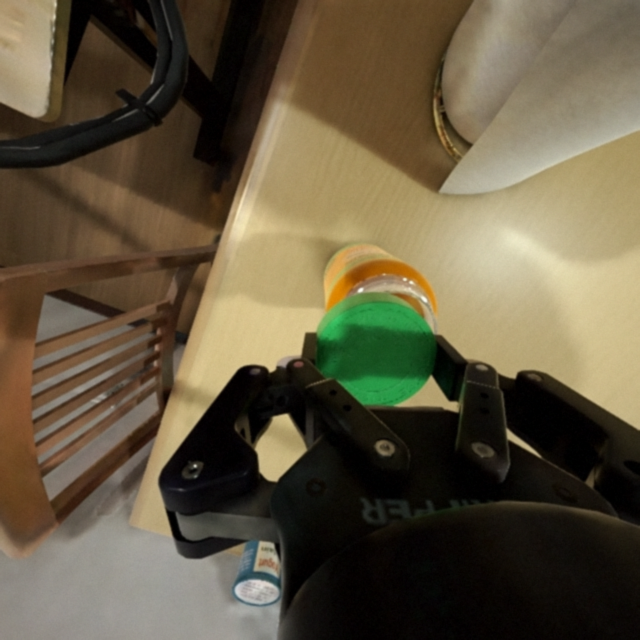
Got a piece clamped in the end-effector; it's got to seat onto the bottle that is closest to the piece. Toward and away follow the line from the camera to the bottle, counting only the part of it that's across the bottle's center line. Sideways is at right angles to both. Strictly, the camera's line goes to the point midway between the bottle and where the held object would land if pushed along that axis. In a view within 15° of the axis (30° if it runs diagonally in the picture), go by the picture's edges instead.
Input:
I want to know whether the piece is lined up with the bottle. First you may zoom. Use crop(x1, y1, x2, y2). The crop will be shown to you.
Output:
crop(220, 170, 480, 430)
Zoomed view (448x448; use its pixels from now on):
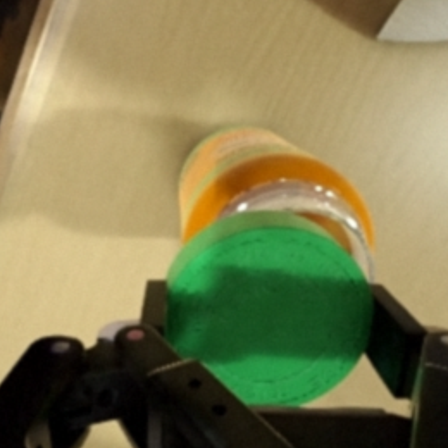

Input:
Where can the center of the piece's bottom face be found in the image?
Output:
[257, 303]

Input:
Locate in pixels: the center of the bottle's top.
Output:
[295, 283]

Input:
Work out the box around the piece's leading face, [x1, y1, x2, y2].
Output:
[161, 210, 354, 382]

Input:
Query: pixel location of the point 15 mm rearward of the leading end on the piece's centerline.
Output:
[265, 323]

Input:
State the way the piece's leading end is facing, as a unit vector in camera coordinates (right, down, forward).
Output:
[0.00, -0.37, 0.93]

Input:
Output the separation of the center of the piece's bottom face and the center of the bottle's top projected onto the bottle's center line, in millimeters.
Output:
14.5 mm

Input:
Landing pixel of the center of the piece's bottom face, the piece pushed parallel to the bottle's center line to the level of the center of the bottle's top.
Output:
[251, 286]

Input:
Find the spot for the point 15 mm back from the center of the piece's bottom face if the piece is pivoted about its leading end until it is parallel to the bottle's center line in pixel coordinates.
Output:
[265, 323]

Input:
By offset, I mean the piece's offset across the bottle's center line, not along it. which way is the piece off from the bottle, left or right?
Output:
left

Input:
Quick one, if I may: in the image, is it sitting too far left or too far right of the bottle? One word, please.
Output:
left

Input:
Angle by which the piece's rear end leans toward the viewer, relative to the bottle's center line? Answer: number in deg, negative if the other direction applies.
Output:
-1.1

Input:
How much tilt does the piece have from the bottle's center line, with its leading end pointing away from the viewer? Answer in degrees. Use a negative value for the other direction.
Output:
-1.1

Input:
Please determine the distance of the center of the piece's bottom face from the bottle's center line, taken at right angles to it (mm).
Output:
17.4 mm
